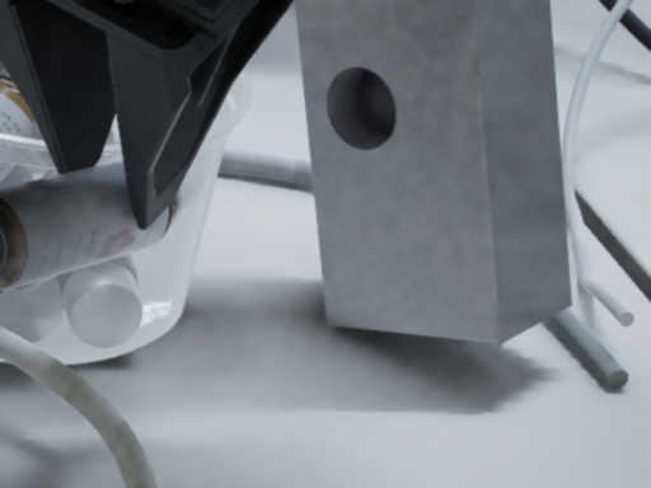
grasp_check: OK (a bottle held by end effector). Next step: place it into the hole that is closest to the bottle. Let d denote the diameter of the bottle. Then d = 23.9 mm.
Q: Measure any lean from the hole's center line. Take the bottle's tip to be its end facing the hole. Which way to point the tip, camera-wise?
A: Toward the camera.
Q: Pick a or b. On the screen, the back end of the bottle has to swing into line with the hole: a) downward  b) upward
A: a
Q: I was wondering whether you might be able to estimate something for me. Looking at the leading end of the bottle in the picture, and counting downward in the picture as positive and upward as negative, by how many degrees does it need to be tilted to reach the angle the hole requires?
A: -3°
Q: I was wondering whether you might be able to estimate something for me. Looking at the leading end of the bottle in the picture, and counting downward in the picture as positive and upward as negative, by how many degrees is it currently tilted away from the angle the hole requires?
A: +3°
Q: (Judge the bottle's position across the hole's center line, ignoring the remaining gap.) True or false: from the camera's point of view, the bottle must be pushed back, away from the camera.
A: False
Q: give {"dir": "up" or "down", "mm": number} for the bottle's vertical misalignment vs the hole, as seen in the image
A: {"dir": "down", "mm": 4.3}
